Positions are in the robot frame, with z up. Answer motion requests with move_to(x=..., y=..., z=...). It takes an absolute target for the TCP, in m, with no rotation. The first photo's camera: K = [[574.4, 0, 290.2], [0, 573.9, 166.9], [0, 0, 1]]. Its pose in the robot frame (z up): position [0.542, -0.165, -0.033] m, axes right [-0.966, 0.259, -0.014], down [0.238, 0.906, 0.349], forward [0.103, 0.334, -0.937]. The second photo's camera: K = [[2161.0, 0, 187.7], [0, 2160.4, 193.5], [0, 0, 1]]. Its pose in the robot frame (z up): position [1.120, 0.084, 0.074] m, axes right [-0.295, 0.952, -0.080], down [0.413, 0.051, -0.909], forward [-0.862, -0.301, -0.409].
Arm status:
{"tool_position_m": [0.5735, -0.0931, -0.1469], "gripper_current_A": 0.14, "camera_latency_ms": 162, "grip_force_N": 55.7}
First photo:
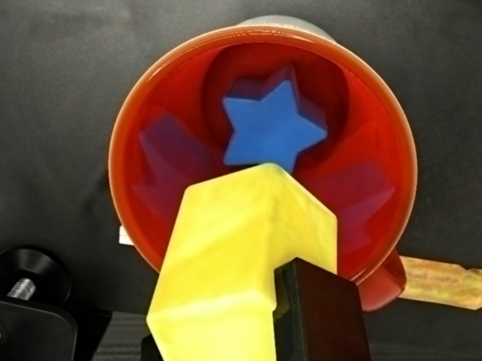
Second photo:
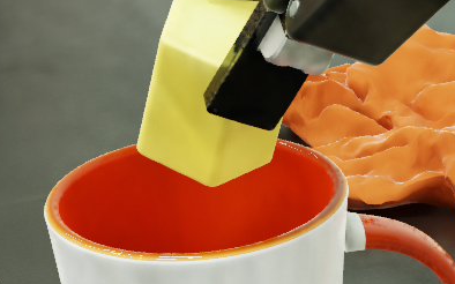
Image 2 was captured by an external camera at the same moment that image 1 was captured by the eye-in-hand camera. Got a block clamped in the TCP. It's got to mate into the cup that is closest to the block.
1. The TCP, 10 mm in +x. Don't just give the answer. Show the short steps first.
Now at [0.5735, -0.0931, -0.1469]
Move by [0.0100, 0.0000, 0.0000]
x: 0.5735 + 0.0100 = 0.5835
y: -0.0931 + 0.0000 = -0.0931
z: -0.1469 + 0.0000 = -0.1469
So: move_to(x=0.5835, y=-0.0931, z=-0.1469)
